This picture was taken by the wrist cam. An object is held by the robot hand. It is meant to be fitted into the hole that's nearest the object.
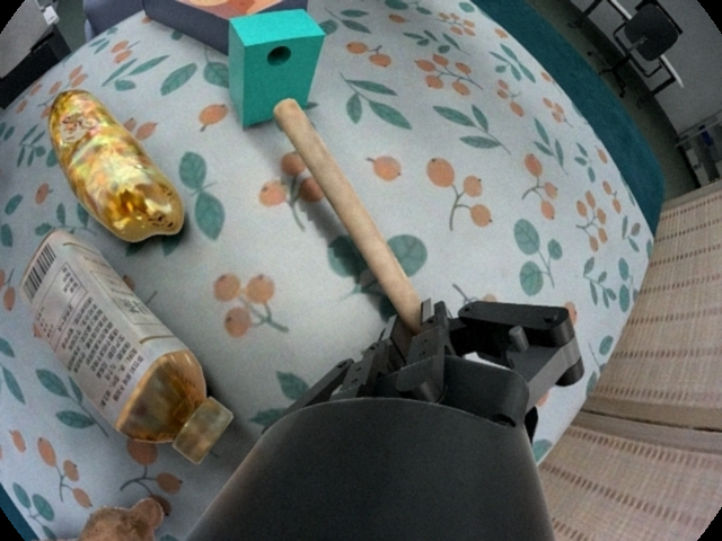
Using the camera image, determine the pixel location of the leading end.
(281, 103)
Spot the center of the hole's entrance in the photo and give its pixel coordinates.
(279, 56)
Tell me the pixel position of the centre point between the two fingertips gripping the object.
(418, 324)
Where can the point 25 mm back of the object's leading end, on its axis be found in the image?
(302, 134)
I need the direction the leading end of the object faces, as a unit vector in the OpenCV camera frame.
[-0.53, -0.83, -0.17]
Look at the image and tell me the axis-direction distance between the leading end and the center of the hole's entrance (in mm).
34.8 mm
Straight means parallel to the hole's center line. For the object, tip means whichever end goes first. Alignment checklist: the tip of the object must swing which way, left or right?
right
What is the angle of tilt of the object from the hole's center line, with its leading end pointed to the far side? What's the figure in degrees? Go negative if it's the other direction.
-14
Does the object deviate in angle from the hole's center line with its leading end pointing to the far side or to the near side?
Near side
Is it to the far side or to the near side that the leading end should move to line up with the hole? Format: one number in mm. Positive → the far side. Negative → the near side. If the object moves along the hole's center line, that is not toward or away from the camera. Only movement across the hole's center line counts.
-4.0
